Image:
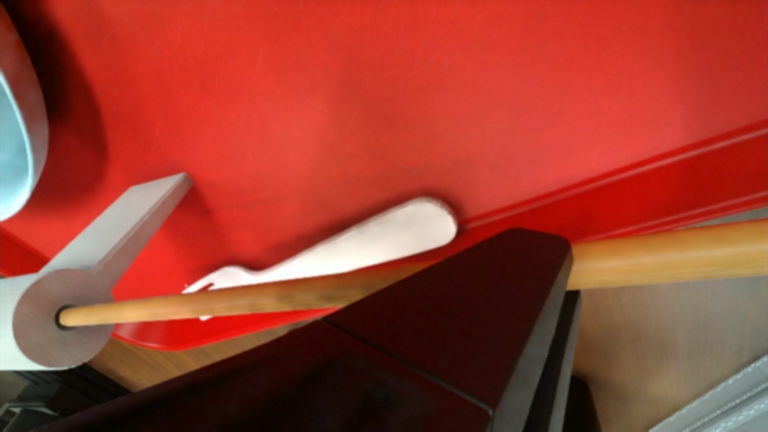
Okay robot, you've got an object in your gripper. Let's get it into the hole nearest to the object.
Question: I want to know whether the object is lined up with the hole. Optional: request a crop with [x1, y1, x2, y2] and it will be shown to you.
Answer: [40, 270, 150, 380]
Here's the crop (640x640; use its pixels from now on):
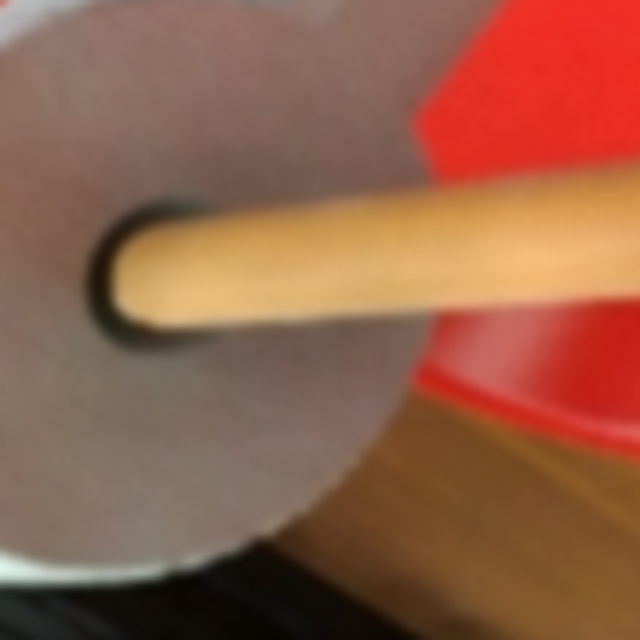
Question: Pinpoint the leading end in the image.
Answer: x=157, y=274
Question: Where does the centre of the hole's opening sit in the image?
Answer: x=171, y=276
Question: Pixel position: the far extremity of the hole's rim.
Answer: x=253, y=269
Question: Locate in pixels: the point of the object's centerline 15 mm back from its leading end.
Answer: x=348, y=255
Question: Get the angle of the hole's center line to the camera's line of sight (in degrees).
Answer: 29
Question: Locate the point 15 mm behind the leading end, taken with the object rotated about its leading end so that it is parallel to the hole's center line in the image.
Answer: x=345, y=258
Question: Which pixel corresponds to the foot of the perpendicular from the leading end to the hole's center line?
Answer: x=199, y=274
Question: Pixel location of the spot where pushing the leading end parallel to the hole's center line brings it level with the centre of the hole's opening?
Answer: x=129, y=277
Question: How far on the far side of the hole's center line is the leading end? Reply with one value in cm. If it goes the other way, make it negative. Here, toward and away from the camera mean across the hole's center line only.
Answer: -0.20
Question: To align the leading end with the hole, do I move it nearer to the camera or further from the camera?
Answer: Further
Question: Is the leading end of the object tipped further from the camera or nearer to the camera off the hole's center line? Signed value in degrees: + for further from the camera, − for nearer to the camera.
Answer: -1
